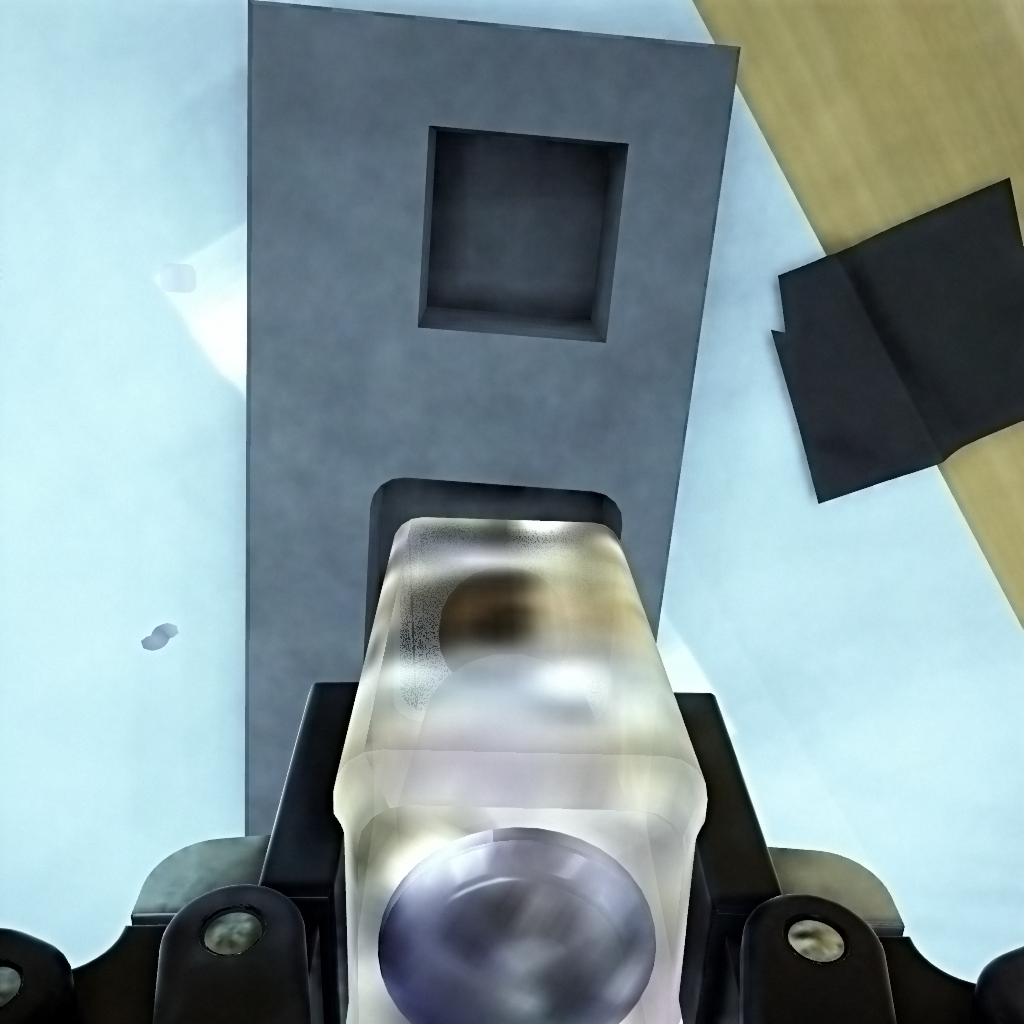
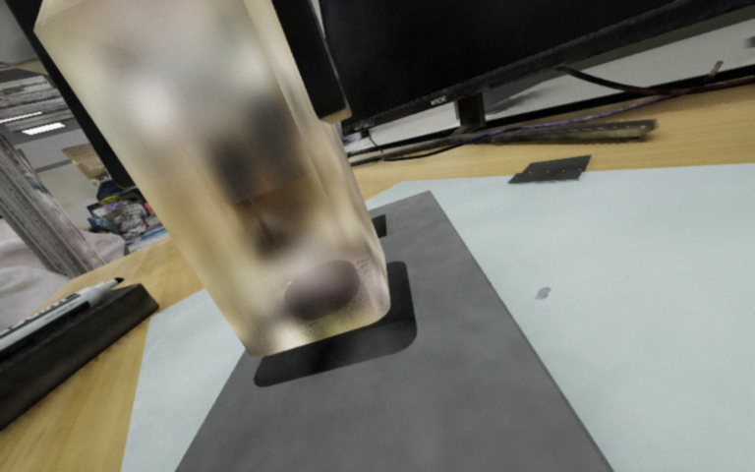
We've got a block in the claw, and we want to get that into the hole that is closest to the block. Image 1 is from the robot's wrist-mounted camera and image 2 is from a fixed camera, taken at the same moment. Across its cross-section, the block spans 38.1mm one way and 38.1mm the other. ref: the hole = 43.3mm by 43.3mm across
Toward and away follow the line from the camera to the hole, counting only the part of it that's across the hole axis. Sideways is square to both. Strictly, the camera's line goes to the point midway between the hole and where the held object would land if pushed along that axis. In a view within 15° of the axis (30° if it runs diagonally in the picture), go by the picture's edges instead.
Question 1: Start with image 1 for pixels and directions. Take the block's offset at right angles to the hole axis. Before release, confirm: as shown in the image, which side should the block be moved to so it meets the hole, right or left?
Left
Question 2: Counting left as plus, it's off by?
-2.4 mm
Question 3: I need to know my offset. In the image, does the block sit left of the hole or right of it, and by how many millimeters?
Right of it, 2.4 mm
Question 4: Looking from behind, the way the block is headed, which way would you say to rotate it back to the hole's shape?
Clockwise.
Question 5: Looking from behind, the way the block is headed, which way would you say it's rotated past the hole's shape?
Counterclockwise.
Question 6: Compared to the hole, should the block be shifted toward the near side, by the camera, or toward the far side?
Toward the near side, 1.8 mm.
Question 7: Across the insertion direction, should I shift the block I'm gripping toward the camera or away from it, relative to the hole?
I should shift it toward the camera.
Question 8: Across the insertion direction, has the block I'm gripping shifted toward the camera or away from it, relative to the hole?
It has shifted away from the camera.
